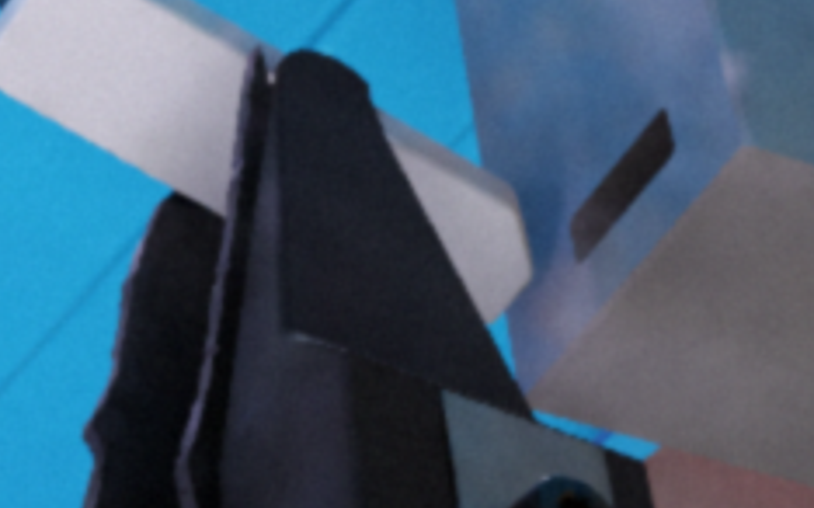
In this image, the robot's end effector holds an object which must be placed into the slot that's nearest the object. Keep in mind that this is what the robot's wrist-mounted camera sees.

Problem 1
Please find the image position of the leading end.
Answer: x=516, y=284

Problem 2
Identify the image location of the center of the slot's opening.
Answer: x=620, y=187

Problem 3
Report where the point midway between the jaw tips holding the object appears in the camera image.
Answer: x=248, y=97

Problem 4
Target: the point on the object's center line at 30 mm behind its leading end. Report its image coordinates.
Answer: x=125, y=59

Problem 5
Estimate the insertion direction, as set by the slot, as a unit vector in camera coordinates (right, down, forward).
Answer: [0.92, 0.28, 0.26]

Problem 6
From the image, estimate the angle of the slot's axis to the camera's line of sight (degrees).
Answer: 62 deg

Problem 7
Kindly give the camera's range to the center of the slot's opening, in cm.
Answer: 16.9 cm

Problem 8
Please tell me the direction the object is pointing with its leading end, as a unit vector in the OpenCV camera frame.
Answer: [0.85, 0.49, 0.18]

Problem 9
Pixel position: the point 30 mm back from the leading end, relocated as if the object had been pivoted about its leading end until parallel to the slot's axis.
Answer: x=91, y=162

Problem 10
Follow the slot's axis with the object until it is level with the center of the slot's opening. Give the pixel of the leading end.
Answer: x=536, y=290

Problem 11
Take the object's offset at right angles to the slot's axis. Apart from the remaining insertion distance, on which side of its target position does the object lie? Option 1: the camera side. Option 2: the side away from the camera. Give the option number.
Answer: 2

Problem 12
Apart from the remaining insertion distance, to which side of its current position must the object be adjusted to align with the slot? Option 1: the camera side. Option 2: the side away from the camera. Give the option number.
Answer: 1

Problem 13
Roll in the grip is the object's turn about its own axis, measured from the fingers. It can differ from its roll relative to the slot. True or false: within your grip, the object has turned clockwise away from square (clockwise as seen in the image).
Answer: False

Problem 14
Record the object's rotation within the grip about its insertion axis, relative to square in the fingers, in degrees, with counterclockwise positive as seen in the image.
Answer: +12°

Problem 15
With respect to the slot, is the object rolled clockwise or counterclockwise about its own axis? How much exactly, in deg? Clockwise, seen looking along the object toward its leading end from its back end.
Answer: Counterclockwise, 13 deg

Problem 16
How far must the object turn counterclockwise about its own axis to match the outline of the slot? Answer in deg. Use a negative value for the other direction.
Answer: -13

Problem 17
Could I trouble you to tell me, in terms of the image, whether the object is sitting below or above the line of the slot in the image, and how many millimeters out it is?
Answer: Below, 8 mm

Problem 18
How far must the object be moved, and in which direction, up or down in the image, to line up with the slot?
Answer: 8 mm up

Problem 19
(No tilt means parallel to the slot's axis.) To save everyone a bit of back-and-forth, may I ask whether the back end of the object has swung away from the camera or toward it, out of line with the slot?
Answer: Away

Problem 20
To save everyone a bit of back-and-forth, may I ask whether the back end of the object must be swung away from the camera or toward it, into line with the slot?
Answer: Toward
